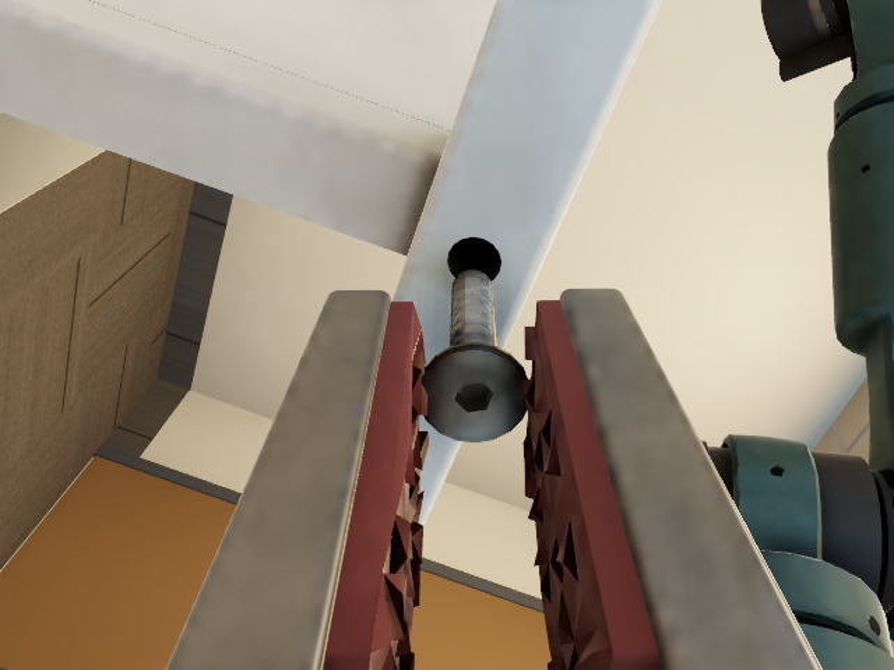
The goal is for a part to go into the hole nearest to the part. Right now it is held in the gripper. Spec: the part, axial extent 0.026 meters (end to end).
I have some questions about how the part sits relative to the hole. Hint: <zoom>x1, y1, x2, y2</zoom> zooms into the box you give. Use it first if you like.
<zoom>310, 190, 630, 510</zoom>
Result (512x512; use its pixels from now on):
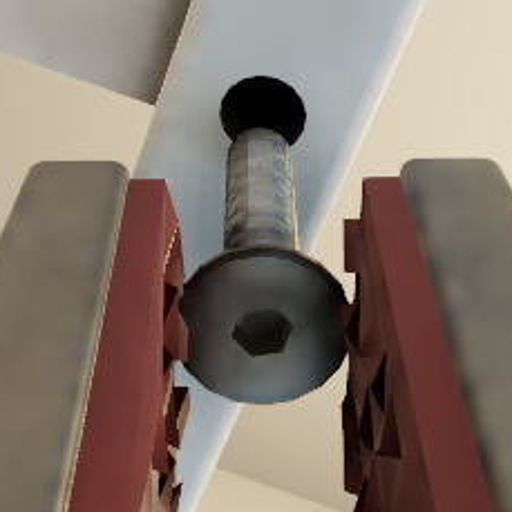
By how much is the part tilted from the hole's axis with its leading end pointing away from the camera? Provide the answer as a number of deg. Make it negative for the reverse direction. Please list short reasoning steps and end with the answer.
Leading end at (259,155)
20 mm back along its center line: (261,282)
If it were straight, that would be at (219,306)
The difference has a component of 31.6 px towards the camera
At about 13.46 px/mm, that's 31.6 / 13.46 = 2.3 mm
Its rear end leans asin(2.3 / 20) = 7° that way, so its leading end points away from the camera
Final answer: 7
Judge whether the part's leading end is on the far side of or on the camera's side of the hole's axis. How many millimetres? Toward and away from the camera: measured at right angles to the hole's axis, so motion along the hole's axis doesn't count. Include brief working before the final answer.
Leading end at (259,155), hole at (262,115)
Gap along the axis ≈ 0.6 mm
Pushed straight in, it lands at (260,151)
Its miss has a component of 35.2 px away from the camera
Scale that way ≈ 11.98 px/mm
Offset = 35.2 / 11.98 = 2.9 mm
Final answer: far side, 2.9 mm
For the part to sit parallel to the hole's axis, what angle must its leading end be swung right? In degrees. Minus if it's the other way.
6
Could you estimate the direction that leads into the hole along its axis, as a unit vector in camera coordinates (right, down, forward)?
[0.15, -0.52, 0.84]
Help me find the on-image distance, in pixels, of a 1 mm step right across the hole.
13.6
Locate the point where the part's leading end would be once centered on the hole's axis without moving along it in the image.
(261,119)
